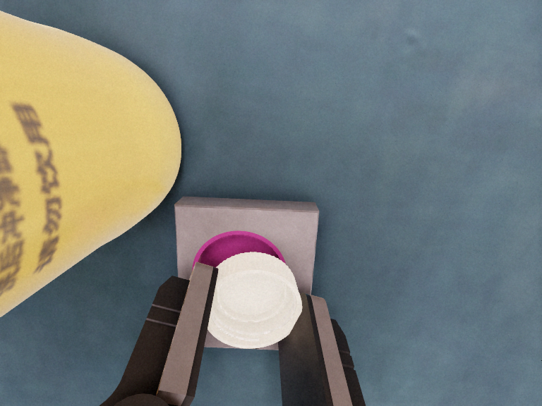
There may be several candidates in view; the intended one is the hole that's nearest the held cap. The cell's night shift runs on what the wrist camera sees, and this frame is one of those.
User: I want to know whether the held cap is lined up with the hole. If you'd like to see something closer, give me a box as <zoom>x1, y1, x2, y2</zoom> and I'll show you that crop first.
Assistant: <zoom>150, 180, 340, 370</zoom>
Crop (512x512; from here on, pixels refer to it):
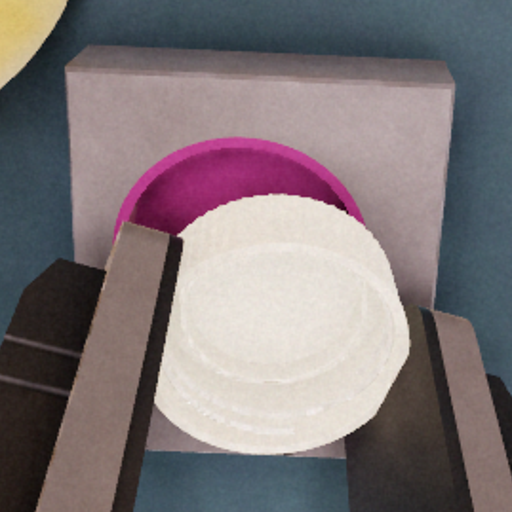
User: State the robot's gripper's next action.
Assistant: Tilt the held cap's tail end 6° left and 5° toward the camera, pivoting on its leading end. Move the held cap 5 mm left. Then slide it straight in.
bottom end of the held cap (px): (273, 291)
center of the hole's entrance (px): (241, 256)
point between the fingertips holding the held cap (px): (270, 368)
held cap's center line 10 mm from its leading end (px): (275, 350)
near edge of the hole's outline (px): (257, 149)
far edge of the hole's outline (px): (226, 354)
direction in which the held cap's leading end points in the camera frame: [-0.08, -0.39, 0.92]
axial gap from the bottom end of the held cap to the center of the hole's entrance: 7 mm
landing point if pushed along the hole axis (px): (277, 260)
